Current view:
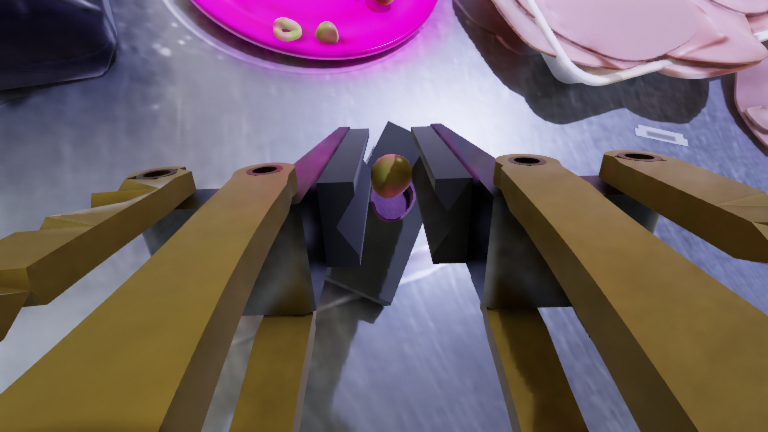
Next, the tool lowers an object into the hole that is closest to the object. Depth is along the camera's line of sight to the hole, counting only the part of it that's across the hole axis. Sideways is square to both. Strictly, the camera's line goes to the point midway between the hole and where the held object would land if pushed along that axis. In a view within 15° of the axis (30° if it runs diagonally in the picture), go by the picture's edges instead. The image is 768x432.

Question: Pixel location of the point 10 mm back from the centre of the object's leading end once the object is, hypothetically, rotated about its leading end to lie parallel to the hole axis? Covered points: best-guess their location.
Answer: (395, 169)
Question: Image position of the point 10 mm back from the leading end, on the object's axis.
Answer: (394, 166)
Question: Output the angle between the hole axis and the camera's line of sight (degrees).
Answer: 22.8
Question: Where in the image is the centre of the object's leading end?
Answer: (390, 179)
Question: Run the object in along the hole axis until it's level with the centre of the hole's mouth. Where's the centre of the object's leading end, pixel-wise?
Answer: (382, 197)
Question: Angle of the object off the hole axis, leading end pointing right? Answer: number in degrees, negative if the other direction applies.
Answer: +4.3
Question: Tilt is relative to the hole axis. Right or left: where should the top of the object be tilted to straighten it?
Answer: right
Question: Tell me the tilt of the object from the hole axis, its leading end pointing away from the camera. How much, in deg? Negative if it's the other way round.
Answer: -8.1
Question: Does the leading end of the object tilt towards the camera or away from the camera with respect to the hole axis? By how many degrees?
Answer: 8.1 degrees towards
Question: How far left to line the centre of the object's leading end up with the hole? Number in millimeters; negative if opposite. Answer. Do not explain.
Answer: -5.0
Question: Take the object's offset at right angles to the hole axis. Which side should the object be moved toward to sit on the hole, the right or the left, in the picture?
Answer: right
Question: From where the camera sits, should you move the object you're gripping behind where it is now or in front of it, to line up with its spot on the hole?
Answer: Behind
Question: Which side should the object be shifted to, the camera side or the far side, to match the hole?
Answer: The far side, 2.6 mm.
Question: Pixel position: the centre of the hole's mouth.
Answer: (393, 198)
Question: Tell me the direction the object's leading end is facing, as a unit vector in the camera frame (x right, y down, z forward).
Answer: [-0.16, 0.43, 0.89]
